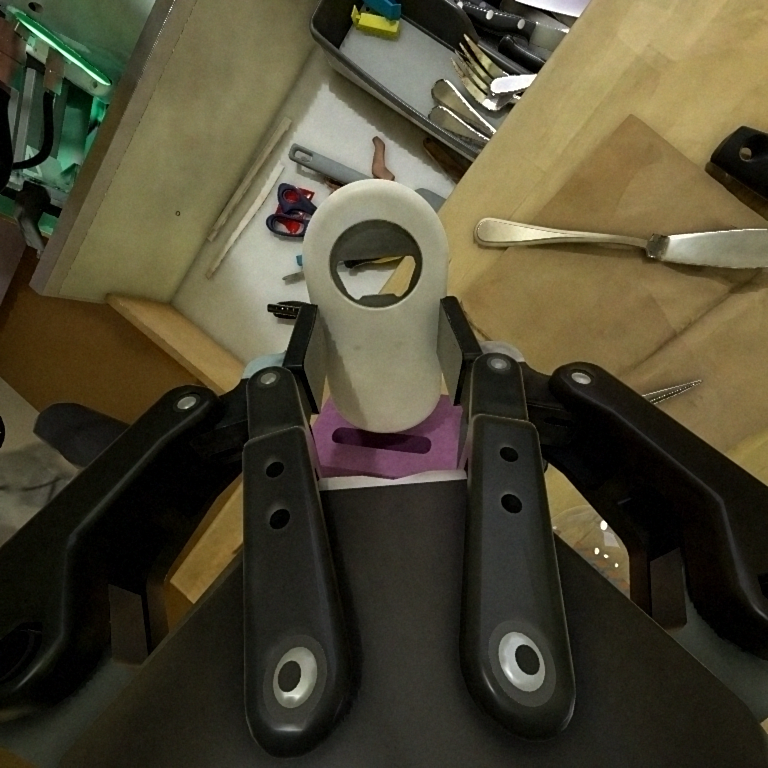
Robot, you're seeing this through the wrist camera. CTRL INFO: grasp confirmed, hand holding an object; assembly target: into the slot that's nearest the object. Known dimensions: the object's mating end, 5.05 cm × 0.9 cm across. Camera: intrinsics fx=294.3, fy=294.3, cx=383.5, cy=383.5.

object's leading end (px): (388, 430)
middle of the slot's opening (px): (380, 440)
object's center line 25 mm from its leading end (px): (385, 391)
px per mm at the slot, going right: 1.9
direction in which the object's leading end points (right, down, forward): [0.07, 0.80, 0.59]
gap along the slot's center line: 6.7 mm
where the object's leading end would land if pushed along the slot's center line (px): (389, 438)
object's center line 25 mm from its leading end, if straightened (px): (385, 392)
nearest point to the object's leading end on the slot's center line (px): (378, 431)
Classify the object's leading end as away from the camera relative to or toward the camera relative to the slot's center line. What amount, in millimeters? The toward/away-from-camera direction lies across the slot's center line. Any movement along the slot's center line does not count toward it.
0.0 mm
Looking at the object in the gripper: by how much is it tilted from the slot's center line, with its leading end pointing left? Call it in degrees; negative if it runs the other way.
1
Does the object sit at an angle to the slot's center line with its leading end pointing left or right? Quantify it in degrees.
1° left
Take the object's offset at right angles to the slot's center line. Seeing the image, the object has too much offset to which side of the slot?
The right
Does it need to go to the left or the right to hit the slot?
left
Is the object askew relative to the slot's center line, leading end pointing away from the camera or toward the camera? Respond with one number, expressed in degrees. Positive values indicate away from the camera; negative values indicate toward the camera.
-2
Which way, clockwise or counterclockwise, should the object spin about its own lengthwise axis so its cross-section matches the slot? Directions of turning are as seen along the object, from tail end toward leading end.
clockwise
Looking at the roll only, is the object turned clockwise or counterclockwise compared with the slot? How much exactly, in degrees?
14° counterclockwise
